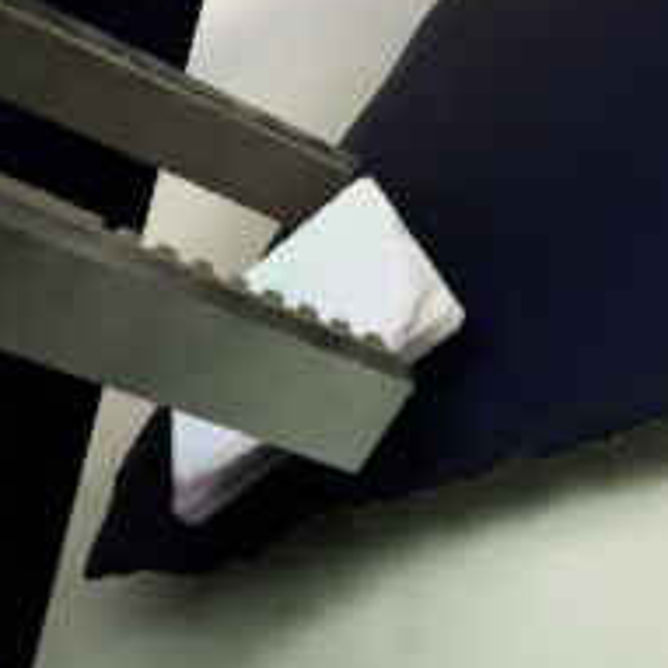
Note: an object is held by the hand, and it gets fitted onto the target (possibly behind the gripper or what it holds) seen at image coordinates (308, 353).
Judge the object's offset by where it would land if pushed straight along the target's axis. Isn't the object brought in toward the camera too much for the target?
Yes

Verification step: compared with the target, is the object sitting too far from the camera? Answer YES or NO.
NO

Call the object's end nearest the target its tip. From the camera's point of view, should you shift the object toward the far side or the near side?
The far side

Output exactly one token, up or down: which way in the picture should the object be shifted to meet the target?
down
